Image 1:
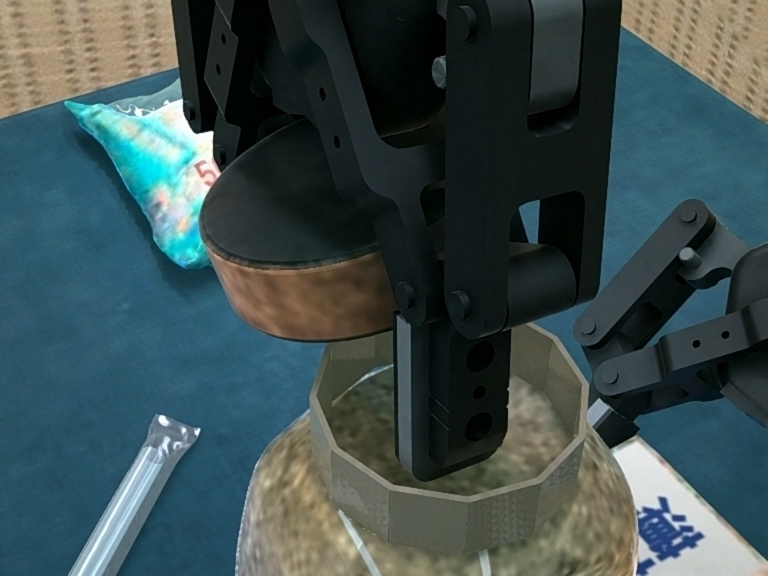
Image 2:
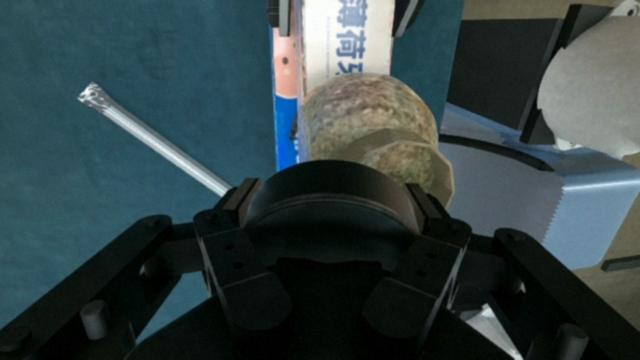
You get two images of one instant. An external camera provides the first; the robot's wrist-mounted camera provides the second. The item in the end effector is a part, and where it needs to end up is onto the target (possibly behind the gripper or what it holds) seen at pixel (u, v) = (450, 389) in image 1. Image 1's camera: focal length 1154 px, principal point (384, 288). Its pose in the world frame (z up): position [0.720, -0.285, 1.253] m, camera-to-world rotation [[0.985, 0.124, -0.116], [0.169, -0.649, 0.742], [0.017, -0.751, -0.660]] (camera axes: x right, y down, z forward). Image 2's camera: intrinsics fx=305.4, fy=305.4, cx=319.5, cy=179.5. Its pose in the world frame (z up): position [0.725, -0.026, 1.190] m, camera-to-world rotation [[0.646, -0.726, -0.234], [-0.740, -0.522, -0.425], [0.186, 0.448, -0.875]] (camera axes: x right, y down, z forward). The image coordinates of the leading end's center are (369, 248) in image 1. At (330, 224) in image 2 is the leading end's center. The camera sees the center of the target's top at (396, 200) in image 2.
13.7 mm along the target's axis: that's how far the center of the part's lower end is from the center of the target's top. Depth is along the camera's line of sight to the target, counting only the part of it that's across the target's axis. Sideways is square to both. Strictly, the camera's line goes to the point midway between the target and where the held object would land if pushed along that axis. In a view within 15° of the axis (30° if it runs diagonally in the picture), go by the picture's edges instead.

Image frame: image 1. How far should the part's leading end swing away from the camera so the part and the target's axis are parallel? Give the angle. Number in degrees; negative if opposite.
5
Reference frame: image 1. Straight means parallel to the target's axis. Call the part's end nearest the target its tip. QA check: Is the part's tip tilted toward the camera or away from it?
The tip is tilted 5° toward the camera.
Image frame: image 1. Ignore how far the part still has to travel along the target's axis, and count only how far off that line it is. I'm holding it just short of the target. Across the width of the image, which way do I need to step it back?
To the right.
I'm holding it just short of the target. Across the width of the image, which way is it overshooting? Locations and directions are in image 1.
To the left.
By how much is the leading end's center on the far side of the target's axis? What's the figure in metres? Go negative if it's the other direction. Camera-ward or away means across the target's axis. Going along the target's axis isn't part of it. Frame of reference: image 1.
0.0288
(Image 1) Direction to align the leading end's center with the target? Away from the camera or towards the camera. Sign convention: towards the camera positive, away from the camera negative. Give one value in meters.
0.0288
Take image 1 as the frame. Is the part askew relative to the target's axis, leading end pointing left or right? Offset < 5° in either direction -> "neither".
Right
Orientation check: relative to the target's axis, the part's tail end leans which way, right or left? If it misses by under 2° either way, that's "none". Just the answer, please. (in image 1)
Left
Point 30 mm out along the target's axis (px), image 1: (459, 282)
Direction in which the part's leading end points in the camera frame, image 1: [0.27, 0.78, 0.56]
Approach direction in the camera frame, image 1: [-0.02, 0.75, 0.66]
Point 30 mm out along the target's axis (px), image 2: (428, 240)
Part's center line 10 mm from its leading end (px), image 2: (329, 243)
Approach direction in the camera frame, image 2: [-0.19, -0.45, 0.87]
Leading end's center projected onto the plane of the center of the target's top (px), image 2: (323, 206)
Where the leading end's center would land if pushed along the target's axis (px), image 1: (368, 295)
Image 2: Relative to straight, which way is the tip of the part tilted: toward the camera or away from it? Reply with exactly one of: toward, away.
toward
